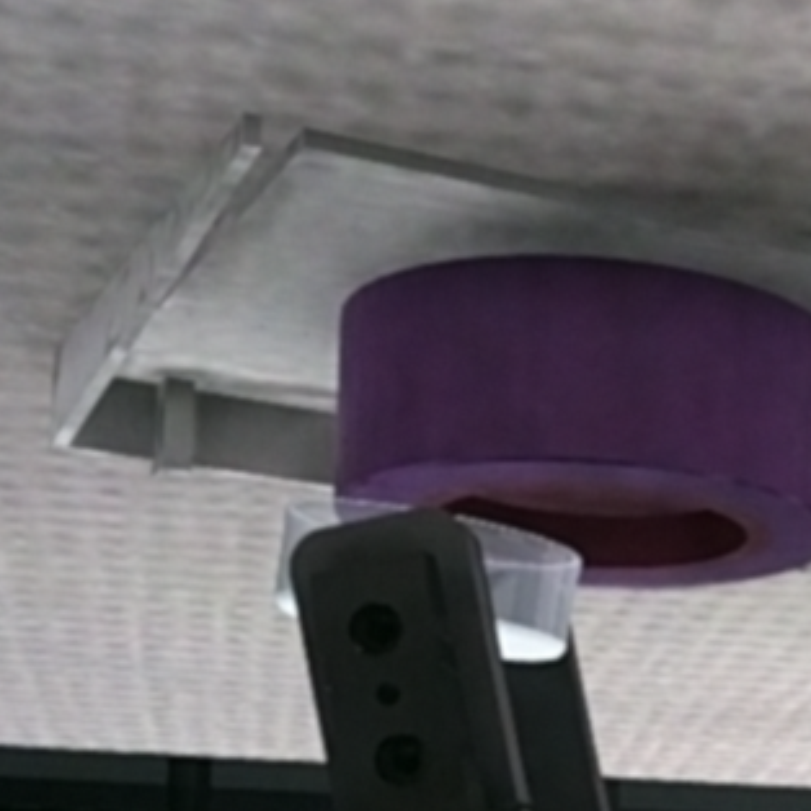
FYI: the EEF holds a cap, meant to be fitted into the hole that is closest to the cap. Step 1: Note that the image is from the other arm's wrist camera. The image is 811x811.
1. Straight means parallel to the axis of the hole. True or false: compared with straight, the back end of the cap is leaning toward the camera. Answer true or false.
false
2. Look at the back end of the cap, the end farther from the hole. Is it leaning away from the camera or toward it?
Away
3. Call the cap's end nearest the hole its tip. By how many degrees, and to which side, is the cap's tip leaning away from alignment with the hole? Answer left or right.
7 degrees, right
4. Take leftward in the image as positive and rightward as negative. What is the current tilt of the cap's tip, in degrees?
-7°
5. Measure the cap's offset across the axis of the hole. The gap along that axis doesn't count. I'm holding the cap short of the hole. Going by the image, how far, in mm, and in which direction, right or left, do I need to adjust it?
20.1 mm, right
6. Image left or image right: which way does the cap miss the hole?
Image left
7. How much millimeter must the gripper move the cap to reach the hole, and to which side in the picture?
20.1 mm to the right
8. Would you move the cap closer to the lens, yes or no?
No
